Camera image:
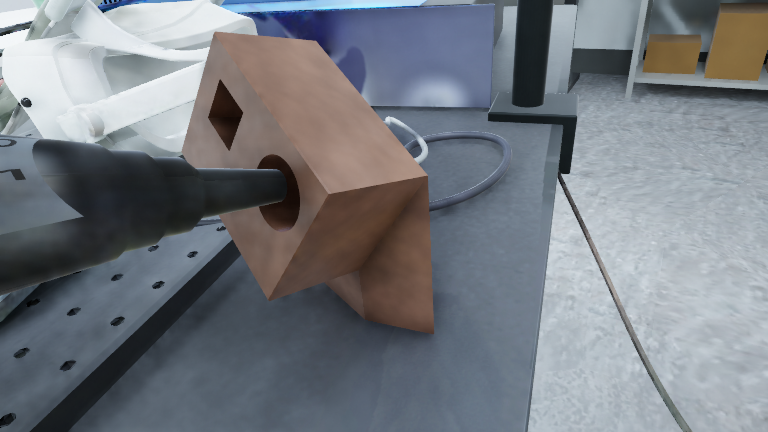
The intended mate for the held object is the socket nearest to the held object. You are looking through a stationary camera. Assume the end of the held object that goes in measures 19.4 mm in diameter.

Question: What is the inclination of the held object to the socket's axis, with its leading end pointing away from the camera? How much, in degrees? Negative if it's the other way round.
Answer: 1
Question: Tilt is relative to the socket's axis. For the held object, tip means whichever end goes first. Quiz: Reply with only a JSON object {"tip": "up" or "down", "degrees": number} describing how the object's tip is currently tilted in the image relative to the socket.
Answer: {"tip": "down", "degrees": 3}
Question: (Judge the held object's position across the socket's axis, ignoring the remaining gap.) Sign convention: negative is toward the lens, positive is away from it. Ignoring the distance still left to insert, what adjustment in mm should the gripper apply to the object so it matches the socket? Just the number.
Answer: 6.0
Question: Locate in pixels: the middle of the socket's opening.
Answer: (276, 193)
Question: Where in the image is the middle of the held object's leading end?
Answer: (277, 185)
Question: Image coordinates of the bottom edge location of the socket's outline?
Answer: (283, 232)
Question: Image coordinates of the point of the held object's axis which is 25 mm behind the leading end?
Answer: (200, 193)
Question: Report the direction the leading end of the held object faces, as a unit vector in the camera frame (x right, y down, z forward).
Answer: [0.68, -0.13, 0.72]
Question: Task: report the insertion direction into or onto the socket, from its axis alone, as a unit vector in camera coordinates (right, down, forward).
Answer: [0.69, -0.18, 0.70]
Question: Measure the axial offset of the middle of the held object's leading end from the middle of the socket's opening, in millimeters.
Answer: 2.9 mm
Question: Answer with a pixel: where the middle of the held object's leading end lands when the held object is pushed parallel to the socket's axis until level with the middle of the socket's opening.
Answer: (285, 184)
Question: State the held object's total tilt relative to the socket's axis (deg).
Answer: 3 degrees
